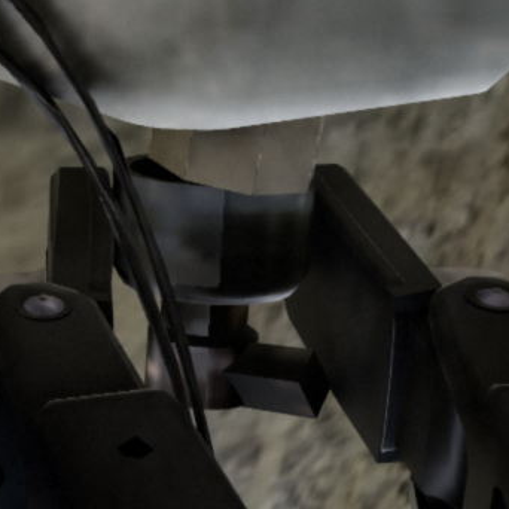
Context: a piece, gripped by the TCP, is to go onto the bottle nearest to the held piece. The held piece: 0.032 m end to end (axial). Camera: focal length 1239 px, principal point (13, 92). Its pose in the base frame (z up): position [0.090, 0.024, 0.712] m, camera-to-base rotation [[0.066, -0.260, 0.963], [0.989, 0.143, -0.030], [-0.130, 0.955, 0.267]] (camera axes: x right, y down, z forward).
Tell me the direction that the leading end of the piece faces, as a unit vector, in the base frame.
[0.11, -0.10, -0.99]
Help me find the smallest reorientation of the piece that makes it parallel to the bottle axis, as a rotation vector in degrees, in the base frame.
[6, 6, 0]
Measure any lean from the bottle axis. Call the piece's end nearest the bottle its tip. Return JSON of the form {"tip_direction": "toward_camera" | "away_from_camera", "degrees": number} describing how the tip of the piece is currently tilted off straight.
{"tip_direction": "away_from_camera", "degrees": 5}
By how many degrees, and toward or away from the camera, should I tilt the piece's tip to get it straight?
5 degrees, toward the camera.
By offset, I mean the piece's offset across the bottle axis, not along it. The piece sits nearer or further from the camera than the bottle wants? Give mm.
Further, 11.5 mm.
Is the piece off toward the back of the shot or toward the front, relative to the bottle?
Toward the back
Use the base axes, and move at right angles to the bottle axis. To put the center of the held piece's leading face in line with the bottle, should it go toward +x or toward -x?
-x
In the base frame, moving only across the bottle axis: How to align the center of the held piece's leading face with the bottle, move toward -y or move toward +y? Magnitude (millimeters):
+y, 0.4 mm
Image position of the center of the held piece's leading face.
(213, 164)
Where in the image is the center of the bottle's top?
(231, 165)
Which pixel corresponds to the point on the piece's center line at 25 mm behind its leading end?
(201, 351)
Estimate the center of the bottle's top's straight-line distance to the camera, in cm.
14.8 cm
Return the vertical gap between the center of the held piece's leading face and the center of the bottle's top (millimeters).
3.9 mm
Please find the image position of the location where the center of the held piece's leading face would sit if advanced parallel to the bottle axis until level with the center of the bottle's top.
(218, 135)
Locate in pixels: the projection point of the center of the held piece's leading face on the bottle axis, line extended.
(225, 196)
